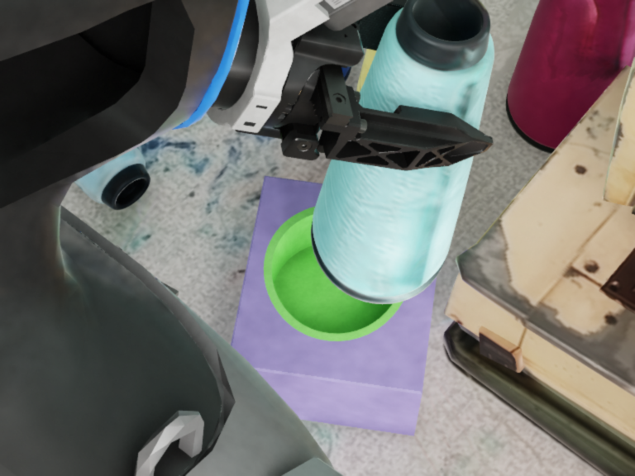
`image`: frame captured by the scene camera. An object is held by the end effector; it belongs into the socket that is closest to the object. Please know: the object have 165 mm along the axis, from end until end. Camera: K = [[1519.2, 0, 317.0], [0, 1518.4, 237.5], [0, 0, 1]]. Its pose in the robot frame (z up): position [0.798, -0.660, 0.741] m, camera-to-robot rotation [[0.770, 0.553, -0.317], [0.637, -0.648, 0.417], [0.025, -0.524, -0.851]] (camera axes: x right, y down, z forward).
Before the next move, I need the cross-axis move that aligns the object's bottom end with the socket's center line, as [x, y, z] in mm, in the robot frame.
[-25.4, 2.8, 0.0]
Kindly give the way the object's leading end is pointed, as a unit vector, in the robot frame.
[-0.07, -0.09, -0.99]
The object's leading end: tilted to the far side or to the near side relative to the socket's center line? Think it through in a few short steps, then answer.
If it were straight, the object would be seen about 32° from end-on
It's seen about 35° from end-on
Its top leans 35 - 32 = 3° to the far side, so its leading end points to the near side
=> Near side
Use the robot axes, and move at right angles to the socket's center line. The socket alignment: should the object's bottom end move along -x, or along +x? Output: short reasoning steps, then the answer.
Move right ≈ -19.4 mm, along [0.83, 0.56, 0.00]
Move to the far side ≈ 16.6 mm, along [-0.56, 0.83, 0.00]
x: -19.4 × 0.83 + 16.6 × -0.56 = -25.4 mm
=> -x
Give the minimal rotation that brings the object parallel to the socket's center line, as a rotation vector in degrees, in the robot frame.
[5, -4, 0]
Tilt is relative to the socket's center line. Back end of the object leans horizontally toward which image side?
Right
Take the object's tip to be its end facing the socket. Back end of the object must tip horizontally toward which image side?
Left
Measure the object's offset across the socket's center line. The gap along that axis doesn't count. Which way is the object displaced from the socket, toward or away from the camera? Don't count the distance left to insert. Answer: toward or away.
toward
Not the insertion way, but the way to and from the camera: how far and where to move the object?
16.6 mm farther from the camera
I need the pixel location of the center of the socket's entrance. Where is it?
(338, 270)
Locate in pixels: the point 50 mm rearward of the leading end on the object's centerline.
(398, 181)
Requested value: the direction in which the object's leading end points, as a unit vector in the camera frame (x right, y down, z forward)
[-0.14, 0.54, 0.83]
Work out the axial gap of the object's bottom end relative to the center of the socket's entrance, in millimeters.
61.5 mm
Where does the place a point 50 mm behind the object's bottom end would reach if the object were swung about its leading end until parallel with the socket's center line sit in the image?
(386, 182)
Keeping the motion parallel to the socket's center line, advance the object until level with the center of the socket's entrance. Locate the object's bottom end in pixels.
(372, 301)
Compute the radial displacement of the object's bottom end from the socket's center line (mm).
25.6 mm
